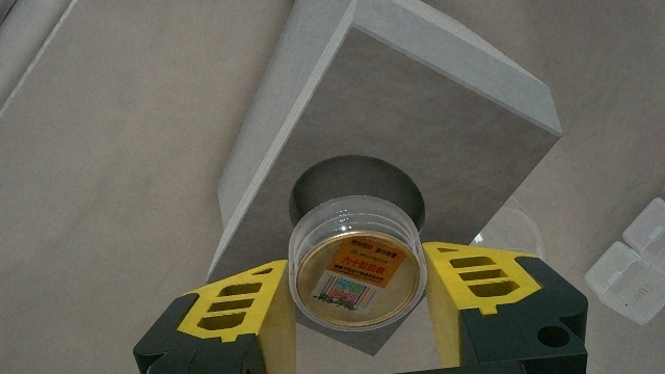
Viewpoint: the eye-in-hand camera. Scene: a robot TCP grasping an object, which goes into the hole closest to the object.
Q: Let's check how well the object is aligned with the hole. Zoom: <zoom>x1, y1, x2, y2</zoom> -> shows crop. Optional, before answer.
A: <zoom>240, 70, 470, 300</zoom>
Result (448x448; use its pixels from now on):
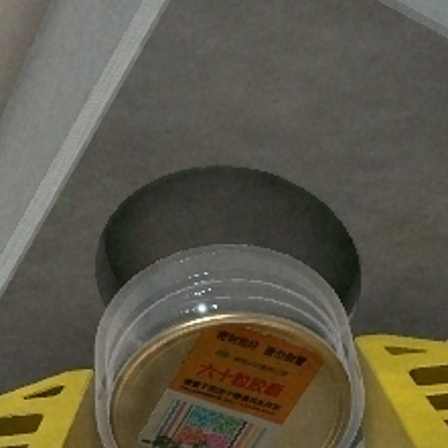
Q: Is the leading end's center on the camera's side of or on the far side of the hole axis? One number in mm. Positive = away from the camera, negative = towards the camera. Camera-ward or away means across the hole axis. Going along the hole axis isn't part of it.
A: +2.5
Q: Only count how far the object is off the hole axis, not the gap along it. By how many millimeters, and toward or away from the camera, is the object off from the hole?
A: 2.5 mm away from the camera.
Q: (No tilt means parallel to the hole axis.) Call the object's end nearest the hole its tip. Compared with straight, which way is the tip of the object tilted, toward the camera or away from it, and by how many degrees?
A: Away from the camera, 3°
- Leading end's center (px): (222, 349)
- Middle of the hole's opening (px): (226, 278)
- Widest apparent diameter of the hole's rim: 267 px
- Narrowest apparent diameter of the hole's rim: 211 px
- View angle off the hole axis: 37°
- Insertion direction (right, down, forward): [0.11, -0.57, 0.82]
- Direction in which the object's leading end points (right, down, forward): [-0.06, -0.54, 0.84]
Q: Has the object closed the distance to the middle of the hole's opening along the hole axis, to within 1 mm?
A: No
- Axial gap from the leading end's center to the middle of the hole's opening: 14.5 mm
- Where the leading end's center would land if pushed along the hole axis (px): (230, 291)
